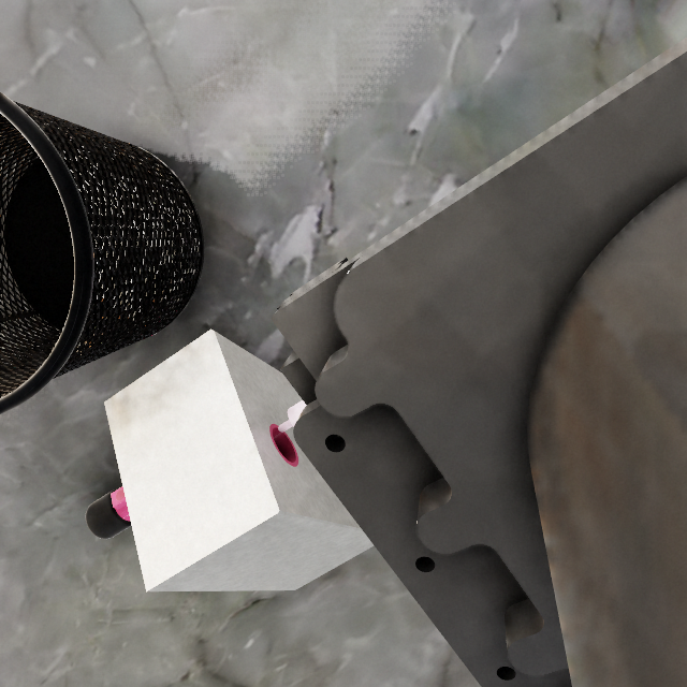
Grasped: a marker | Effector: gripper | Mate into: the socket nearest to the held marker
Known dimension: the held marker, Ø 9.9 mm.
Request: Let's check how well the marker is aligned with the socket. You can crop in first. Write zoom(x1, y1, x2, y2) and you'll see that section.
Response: zoom(220, 380, 330, 490)
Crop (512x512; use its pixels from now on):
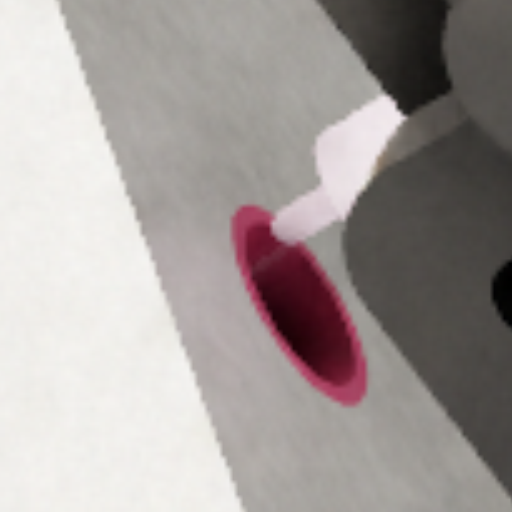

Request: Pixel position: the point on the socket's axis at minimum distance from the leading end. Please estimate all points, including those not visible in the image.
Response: (316, 294)

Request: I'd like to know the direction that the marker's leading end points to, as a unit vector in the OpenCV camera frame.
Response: [-0.82, 0.51, 0.27]

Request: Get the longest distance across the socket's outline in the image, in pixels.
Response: 187

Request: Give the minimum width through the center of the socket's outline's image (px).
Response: 65

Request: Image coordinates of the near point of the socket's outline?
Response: (272, 322)

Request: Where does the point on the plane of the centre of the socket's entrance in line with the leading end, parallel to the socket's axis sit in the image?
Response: (260, 244)

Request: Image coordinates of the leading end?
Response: (276, 234)

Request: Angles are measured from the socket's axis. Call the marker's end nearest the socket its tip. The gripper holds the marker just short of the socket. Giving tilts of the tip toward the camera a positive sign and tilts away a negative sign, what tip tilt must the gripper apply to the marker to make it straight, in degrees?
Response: +5°

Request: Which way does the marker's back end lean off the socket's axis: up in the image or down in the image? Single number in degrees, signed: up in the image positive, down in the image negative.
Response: -1

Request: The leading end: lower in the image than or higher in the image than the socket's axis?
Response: Higher

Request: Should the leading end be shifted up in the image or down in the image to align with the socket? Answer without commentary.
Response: Down

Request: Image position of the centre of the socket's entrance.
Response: (300, 303)

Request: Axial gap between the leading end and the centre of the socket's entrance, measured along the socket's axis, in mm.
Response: 1.2 mm
